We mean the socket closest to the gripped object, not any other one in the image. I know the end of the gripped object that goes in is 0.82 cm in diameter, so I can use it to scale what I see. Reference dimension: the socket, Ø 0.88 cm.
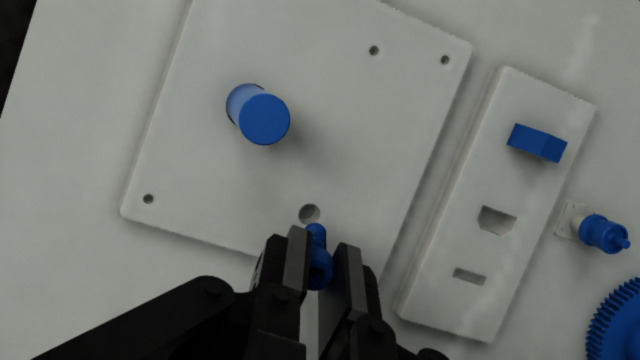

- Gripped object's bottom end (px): (315, 231)
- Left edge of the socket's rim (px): (298, 215)
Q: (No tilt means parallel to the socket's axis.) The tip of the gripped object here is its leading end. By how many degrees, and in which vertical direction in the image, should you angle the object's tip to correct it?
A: 13° down
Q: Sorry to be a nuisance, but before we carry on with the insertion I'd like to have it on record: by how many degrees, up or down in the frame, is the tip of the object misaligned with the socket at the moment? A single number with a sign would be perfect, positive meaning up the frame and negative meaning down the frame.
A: +13°
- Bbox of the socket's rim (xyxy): [298, 204, 320, 225]
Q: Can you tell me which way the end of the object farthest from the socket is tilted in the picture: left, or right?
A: Left
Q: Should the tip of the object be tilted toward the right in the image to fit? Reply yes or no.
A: no
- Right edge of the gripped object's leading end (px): (326, 232)
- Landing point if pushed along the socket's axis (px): (306, 219)
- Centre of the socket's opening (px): (309, 214)
